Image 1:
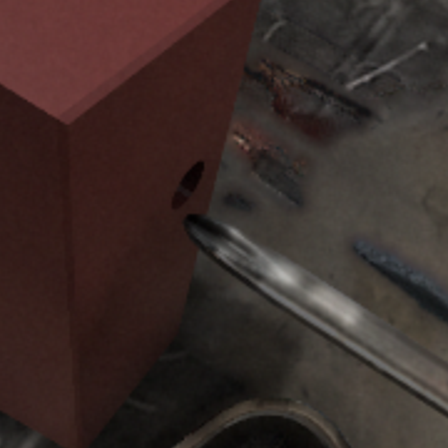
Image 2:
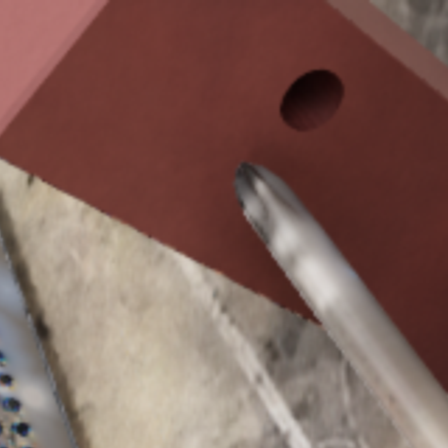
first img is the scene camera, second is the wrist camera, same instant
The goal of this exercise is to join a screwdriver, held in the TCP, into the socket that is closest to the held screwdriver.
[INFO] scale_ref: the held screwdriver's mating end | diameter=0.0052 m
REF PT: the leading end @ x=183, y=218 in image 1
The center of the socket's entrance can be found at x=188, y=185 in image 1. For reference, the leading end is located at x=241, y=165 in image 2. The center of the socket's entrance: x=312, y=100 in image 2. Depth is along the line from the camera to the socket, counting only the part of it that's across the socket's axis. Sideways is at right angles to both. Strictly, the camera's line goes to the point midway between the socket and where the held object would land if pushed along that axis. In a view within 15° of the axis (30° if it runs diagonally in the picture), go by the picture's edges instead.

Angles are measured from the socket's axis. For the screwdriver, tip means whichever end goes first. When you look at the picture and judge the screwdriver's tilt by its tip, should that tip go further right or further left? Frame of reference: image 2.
The tip should go further left.
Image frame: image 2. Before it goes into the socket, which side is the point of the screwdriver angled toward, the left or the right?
It's angled toward the right.
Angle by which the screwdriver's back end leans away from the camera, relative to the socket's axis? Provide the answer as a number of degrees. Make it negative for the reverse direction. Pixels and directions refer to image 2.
+1
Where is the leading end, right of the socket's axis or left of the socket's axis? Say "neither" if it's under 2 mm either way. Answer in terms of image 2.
left
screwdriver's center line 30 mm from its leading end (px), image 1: x=412, y=368
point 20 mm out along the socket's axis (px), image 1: x=325, y=270
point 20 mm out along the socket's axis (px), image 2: x=413, y=220
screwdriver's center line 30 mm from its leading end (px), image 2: x=390, y=371
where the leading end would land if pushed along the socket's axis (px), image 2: x=222, y=140
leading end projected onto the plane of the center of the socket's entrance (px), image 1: x=150, y=198
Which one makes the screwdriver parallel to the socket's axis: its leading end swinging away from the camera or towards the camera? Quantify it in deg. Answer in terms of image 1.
towards, 1°
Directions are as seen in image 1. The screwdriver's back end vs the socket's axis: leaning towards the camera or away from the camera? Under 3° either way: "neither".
neither
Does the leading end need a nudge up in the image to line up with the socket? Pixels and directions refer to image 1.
yes
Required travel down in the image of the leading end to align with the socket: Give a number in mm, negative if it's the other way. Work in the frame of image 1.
-3.5
